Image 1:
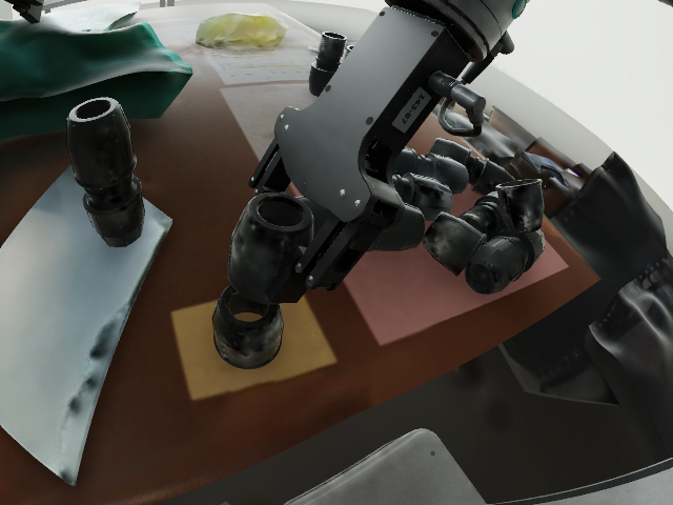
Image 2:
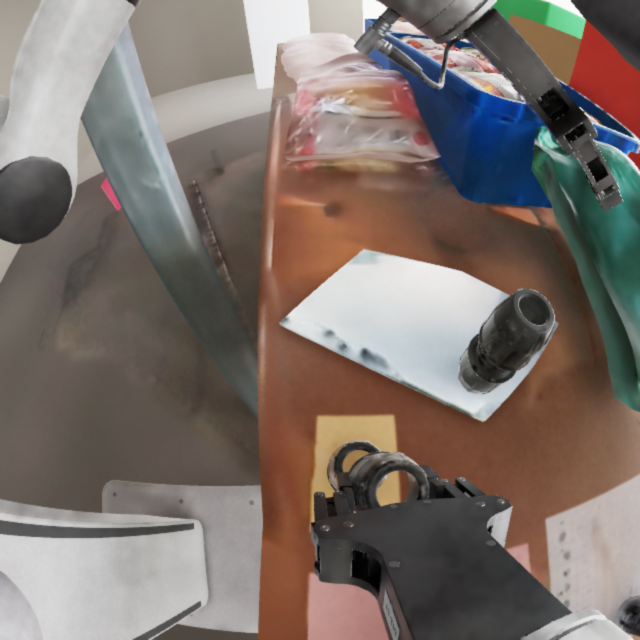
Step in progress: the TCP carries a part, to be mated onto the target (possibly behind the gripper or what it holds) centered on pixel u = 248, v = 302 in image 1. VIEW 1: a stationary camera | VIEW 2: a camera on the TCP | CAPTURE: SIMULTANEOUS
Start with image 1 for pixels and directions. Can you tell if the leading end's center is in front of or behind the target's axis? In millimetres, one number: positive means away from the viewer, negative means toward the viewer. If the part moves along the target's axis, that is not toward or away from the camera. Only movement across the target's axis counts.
17.4

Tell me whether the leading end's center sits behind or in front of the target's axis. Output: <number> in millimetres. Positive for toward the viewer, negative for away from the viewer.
-17.4

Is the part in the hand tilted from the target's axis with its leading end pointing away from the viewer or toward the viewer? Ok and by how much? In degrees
Toward, 7°

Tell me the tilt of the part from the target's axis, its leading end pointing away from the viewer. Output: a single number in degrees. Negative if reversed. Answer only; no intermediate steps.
-7

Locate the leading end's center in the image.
[266, 273]

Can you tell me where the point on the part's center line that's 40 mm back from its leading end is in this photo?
[278, 220]

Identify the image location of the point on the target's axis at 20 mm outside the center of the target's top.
[249, 282]

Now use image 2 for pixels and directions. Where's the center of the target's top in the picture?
[359, 465]

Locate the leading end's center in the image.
[380, 486]

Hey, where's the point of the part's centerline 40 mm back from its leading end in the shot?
[395, 491]

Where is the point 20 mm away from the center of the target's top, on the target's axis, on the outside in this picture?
[361, 462]

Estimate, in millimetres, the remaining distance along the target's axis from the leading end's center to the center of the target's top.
6.3 mm

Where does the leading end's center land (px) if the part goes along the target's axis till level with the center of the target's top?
[379, 486]

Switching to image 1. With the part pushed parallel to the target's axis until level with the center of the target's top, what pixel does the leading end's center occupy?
[265, 279]
